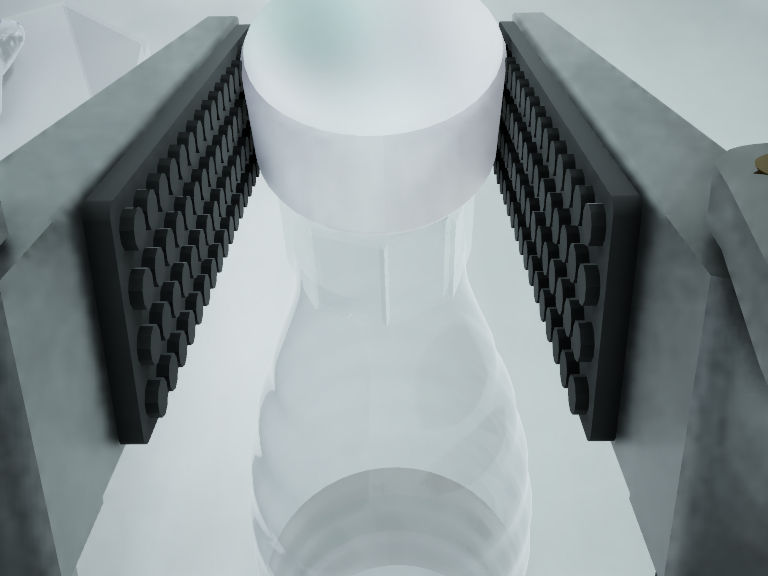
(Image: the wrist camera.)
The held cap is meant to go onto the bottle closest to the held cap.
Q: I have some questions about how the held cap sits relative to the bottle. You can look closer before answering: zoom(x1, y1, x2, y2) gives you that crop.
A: zoom(170, 0, 550, 380)
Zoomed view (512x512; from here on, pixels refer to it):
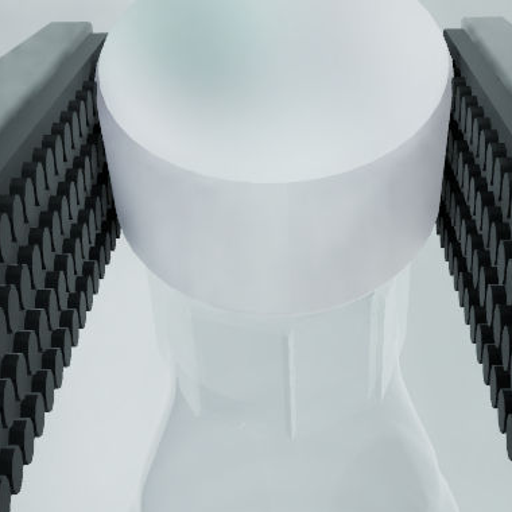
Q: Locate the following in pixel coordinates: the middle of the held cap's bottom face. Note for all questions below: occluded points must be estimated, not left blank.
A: [278, 201]
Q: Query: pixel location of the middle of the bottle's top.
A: [277, 243]
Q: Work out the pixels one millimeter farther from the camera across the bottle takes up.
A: 6.2
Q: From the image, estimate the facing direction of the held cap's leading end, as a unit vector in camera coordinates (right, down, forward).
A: [0.01, 0.59, 0.81]
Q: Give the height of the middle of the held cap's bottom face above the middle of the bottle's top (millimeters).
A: 3.3 mm
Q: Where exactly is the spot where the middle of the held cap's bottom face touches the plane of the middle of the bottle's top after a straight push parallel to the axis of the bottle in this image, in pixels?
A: [278, 226]
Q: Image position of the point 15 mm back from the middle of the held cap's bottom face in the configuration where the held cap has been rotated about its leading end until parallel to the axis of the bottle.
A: [274, 76]
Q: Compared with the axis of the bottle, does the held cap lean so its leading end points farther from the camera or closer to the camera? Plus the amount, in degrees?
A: Farther, 7 deg
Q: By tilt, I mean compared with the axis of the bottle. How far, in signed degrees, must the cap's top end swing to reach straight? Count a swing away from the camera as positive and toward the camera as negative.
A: +7°
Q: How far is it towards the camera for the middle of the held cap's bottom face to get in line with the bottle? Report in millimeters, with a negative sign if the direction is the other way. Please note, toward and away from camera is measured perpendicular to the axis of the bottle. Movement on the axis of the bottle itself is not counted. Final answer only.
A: 2.7
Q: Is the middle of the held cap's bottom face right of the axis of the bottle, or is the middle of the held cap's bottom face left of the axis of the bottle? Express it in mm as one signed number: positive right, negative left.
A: 0.2
